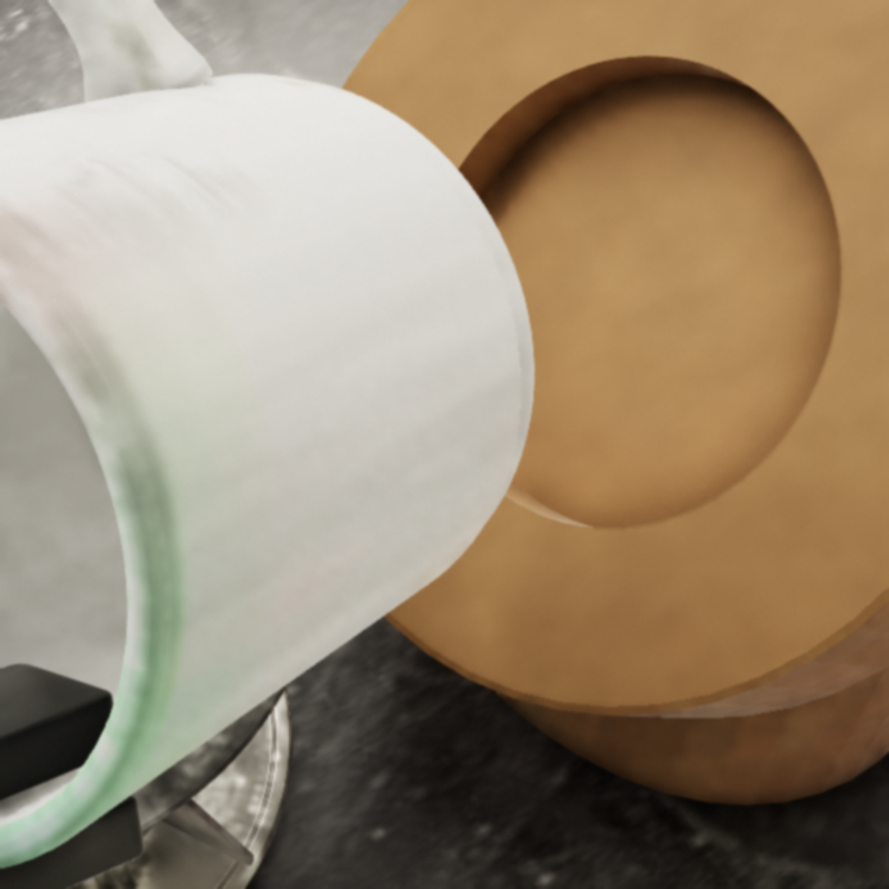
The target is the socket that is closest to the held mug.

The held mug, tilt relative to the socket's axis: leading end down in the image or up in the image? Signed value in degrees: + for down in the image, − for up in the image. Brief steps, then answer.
Leading end at (308, 337)
50 mm back along its center line: (88, 437)
If it were straight, that would be at (76, 277)
The difference has a component of 149.6 px down in the image
At about 8.19 px/mm, that's 149.6 / 8.19 = 18.3 mm
Its back end leans asin(18.3 / 50) = 21° that way, so its leading end points up in the image
Final answer: -21

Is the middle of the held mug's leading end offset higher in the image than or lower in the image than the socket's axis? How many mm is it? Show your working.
Leading end at (308, 337), socket at (618, 290)
Gap along the axis ≈ 82.5 mm
Pushed straight in, it lands at (586, 410)
Its miss has a component of 123.9 px down in the image
Scale that way ≈ 5.98 px/mm
Offset = 123.9 / 5.98 = 20.7 mm
Final answer: Lower, 20.7 mm

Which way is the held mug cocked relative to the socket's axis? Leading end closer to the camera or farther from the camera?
Farther
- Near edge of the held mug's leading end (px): (538, 400)
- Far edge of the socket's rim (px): (427, 234)
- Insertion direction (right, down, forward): [0.52, 0.11, 0.85]
